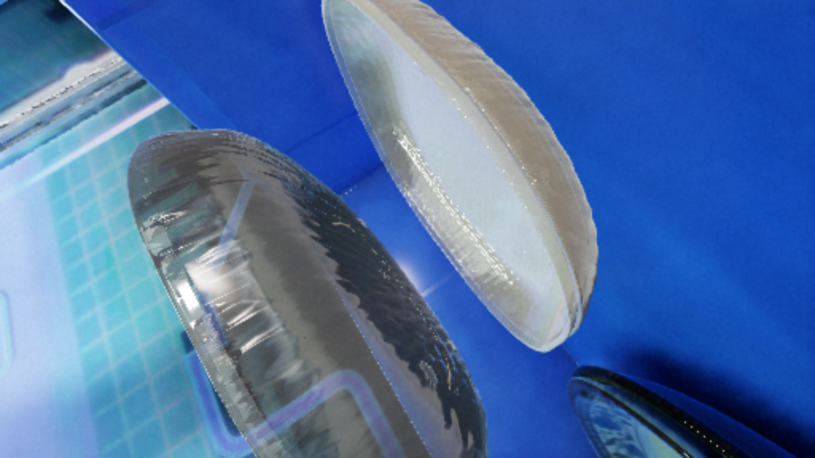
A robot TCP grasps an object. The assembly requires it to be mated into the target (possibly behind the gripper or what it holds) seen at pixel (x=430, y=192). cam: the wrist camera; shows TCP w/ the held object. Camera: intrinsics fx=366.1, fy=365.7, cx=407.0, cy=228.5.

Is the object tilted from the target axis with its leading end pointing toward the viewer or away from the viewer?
Toward
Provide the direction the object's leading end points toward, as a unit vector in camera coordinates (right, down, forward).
[0.78, -0.62, -0.05]
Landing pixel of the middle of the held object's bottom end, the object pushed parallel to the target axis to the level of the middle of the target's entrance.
[461, 224]
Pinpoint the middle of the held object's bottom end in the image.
[388, 273]
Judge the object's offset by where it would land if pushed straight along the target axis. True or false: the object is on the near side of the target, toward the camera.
True
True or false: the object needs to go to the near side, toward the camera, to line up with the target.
False
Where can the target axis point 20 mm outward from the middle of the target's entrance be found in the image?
[388, 220]
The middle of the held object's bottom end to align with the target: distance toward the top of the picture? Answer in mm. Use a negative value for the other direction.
16.4
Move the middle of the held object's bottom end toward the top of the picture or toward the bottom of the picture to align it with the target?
Up
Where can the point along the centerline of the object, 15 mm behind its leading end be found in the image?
[355, 299]
